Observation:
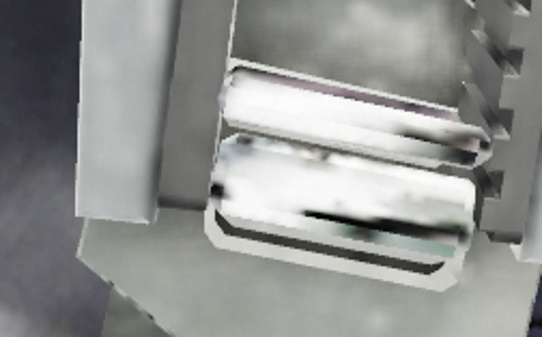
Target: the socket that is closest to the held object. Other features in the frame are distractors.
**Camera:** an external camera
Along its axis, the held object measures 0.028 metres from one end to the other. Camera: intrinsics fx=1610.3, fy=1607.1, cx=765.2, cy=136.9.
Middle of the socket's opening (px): (338, 176)
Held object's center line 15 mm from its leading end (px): (341, 157)
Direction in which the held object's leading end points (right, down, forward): [-0.27, 0.09, 0.96]
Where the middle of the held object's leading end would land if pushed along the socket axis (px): (337, 172)
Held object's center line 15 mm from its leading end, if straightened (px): (341, 179)
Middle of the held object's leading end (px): (337, 173)
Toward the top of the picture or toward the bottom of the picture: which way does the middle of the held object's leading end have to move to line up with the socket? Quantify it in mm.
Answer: 0 mm
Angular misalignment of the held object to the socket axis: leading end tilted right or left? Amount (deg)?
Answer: 0°
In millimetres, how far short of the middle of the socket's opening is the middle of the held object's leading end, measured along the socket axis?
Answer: Hard to tell when looking along the axis: probably 0 to 12 mm. A look from the side would settle it.
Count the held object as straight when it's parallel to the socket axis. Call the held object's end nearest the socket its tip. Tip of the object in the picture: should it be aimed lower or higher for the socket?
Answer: higher
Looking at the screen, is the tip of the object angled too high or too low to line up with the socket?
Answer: Too low
